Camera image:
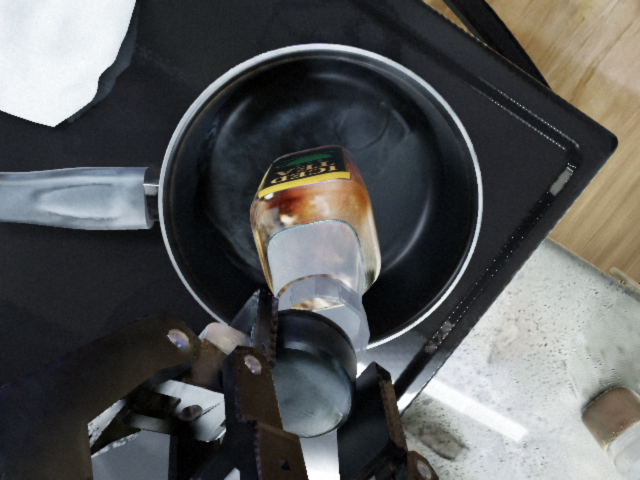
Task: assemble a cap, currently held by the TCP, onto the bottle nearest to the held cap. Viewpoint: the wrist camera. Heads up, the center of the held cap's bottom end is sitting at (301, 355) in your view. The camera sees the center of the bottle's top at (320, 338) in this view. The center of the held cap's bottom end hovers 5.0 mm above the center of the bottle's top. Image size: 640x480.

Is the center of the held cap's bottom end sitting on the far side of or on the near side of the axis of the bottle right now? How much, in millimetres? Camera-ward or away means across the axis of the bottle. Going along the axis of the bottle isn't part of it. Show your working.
Leading end at (301, 355), bottle at (320, 338)
Gap along the axis ≈ 5.0 mm
Pushed straight on, it lands at (302, 347)
Its miss has a component of 9.4 px to the far side
Scale that way ≈ 2.48 px/mm
Offset = 9.4 / 2.48 = 3.8 mm
Final answer: far side, 3.8 mm
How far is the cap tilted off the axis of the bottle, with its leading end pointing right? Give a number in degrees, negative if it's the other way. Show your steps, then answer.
Leading end at (301, 355)
10 mm back along its center line: (297, 376)
If it were straight, that would be at (300, 373)
The difference has a component of 2.7 px left
At about 3.1 px/mm, that's 2.7 / 3.1 = 0.9 mm
Its tail end leans asin(0.9 / 10) = 5° that way, so its leading end points right
Final answer: +5
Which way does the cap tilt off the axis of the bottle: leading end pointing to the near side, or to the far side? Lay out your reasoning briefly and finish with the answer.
If it were straight, the cap would be seen about 34° from end-on
It's seen about 40° from end-on
Its tail end leans 40 - 34 = 6° to the far side, so its leading end points to the near side
Final answer: near side
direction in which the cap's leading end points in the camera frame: [0.08, -0.44, 0.89]
